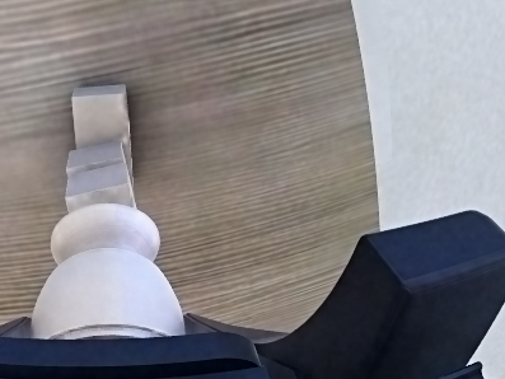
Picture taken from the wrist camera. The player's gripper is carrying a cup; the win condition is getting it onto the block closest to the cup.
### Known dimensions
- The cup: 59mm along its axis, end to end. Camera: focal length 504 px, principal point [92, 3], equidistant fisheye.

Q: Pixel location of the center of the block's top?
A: [104, 220]

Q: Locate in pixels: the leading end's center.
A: [105, 242]

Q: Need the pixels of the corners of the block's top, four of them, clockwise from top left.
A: [63, 198], [128, 183], [143, 240], [80, 254]

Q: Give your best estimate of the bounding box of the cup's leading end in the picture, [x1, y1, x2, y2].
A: [51, 202, 159, 277]

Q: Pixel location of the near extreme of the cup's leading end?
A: [103, 201]

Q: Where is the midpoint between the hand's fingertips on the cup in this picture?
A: [103, 327]

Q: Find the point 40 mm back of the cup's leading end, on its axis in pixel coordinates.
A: [107, 325]

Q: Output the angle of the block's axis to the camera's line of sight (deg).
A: 27 degrees

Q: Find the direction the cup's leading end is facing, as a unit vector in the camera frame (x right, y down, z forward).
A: [0.00, -0.29, 0.96]

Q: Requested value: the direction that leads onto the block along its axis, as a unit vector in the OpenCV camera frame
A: [0.00, -0.03, 1.00]

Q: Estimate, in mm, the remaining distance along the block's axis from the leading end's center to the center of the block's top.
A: 34.3 mm

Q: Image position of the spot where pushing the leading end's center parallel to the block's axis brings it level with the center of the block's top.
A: [103, 205]

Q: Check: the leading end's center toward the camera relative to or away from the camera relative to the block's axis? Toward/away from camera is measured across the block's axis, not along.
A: toward

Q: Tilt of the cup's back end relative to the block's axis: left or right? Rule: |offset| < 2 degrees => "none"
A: none

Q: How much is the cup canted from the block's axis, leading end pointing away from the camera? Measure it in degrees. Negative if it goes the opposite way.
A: -15

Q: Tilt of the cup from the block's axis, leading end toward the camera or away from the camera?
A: toward

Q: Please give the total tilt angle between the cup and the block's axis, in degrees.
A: 15 degrees
